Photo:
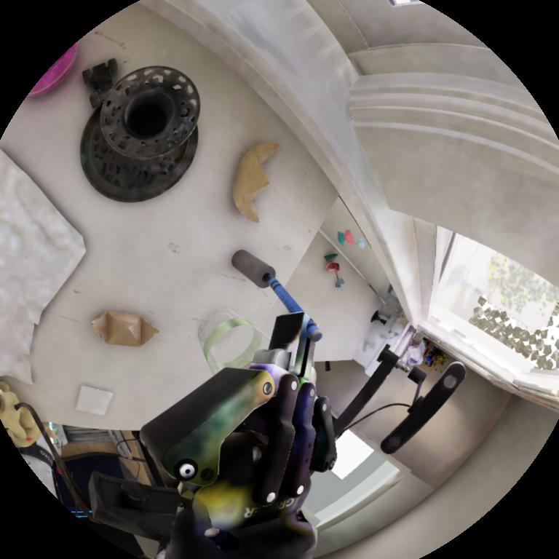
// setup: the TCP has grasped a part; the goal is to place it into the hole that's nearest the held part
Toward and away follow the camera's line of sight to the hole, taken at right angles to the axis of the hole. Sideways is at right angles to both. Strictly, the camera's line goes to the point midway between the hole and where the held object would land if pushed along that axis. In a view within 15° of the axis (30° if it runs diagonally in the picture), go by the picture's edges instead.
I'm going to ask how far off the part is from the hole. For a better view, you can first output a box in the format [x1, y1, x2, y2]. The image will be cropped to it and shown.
[240, 230, 340, 330]
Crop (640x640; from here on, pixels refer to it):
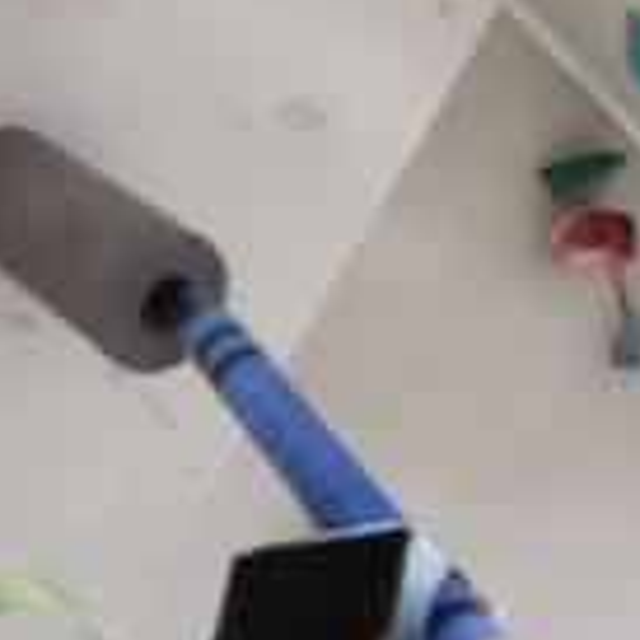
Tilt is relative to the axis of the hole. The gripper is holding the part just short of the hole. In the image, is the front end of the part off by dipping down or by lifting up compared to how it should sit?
up
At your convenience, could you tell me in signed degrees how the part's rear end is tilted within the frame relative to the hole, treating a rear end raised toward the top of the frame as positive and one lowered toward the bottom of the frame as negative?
-9°
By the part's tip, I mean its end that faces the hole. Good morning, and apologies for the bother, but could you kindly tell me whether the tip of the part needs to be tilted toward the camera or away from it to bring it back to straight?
Toward
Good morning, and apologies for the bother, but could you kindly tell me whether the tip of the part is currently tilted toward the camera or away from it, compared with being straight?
Away
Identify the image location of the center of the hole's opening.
[167, 305]
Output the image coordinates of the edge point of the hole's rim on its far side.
[186, 318]
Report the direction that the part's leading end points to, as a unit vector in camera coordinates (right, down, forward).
[-0.37, -0.43, 0.83]
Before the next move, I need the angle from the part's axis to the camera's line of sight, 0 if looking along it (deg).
32
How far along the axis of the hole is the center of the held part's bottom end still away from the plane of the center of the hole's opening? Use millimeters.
3.4 mm
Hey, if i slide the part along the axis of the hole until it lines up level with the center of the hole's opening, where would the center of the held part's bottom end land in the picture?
[165, 286]
